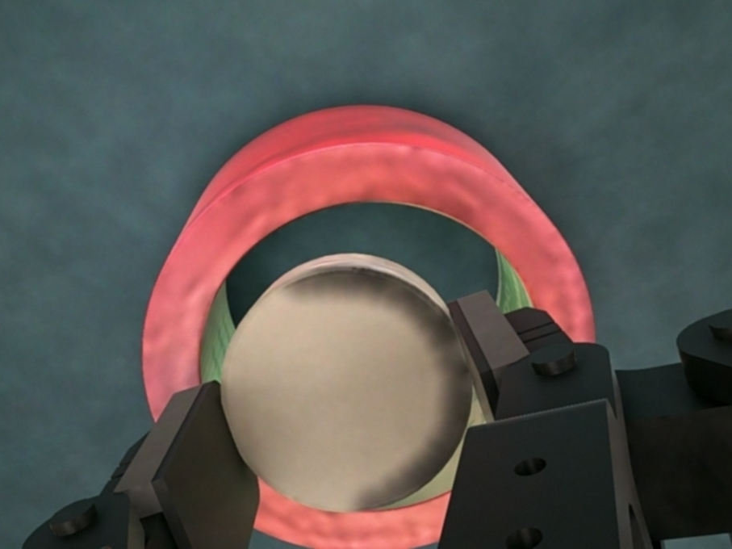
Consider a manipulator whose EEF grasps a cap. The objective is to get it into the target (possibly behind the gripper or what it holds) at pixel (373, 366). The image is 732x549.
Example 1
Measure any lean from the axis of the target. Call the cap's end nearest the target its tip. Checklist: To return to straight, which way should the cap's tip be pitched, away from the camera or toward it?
The tip should be pitched 12.8° toward the camera.

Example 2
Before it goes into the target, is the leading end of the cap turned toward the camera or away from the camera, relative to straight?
away

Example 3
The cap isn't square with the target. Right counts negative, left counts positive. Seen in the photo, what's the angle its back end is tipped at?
2.6°

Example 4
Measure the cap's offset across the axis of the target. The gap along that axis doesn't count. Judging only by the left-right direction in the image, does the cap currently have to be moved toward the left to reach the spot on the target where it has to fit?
No

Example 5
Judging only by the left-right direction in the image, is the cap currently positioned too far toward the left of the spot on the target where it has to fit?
Yes

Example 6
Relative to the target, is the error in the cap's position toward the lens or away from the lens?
Toward the lens

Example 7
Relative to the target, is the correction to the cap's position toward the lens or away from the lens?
Away from the lens

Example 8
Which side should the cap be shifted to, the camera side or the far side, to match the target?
The far side, 15.5 mm.
